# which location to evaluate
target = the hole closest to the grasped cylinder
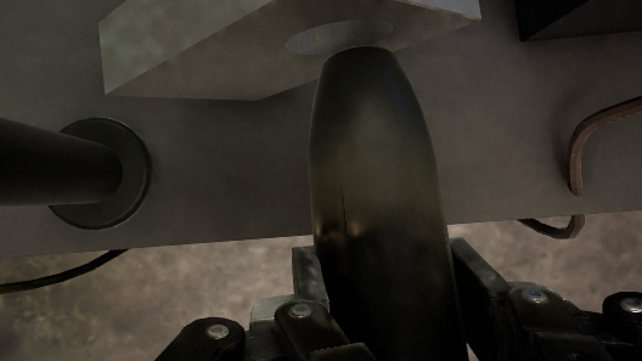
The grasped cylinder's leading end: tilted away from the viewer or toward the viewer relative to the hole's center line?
away
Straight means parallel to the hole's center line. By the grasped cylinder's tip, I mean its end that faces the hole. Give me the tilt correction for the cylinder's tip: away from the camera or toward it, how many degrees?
Toward the camera, 15°
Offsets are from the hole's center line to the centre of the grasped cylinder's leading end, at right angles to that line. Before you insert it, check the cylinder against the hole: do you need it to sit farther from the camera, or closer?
Closer
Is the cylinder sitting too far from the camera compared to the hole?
Yes
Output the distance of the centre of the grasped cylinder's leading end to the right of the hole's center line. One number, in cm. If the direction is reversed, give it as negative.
+0.5
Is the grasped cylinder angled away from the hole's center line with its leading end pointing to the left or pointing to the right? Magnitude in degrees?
right, 2°
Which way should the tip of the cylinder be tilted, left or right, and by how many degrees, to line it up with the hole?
Left, 2 degrees
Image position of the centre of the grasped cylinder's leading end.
(358, 62)
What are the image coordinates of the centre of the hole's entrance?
(338, 38)
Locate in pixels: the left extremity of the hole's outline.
(285, 47)
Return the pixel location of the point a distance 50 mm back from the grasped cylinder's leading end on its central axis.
(376, 210)
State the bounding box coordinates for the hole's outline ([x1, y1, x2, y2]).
[285, 19, 392, 54]
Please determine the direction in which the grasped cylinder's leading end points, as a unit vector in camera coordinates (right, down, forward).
[-0.05, -0.94, 0.34]
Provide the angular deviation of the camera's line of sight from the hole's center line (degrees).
74°
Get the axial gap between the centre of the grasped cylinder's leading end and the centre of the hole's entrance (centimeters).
0.6 cm
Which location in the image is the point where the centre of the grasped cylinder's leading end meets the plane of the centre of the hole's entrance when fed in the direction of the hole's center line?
(355, 43)
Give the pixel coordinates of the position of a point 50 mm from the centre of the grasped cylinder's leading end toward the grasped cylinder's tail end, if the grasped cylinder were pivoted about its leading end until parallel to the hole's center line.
(380, 213)
